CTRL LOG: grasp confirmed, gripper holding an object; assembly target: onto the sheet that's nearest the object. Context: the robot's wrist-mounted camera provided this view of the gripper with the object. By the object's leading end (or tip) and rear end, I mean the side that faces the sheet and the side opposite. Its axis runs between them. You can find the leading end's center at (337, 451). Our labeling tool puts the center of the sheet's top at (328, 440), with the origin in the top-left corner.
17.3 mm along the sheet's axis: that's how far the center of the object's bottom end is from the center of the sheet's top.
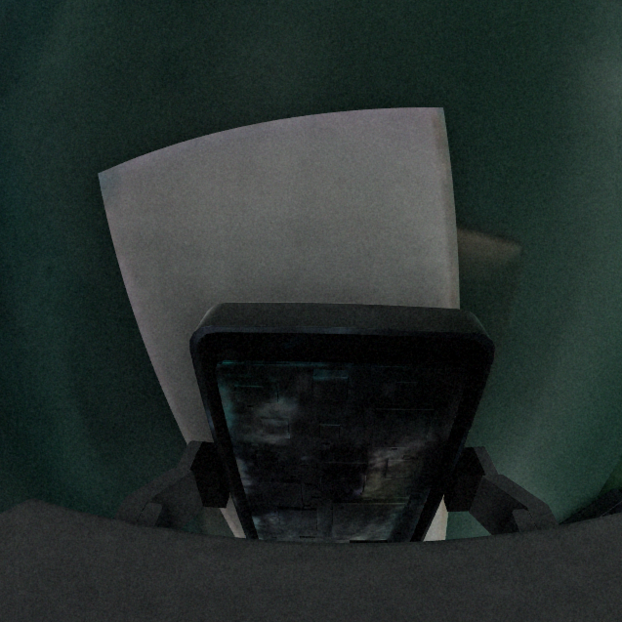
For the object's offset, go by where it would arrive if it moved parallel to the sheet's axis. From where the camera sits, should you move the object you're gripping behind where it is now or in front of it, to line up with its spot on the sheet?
Behind

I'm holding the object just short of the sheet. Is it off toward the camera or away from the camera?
It's off toward the camera.

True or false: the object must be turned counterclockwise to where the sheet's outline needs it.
True

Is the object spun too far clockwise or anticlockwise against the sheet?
clockwise

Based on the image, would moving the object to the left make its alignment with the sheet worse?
No

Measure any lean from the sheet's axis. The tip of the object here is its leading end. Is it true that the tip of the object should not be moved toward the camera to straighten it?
Yes

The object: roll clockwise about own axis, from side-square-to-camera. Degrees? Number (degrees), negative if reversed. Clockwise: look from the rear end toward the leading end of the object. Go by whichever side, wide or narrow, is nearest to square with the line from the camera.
1.4

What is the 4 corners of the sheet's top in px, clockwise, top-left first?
(96, 169), (444, 107), (445, 559), (269, 599)

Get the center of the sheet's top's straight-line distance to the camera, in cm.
15.2 cm

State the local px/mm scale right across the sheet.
2.4

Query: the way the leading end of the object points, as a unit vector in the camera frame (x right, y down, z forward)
[0.01, -0.60, 0.80]

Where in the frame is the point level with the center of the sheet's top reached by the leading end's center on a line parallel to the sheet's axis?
(330, 425)
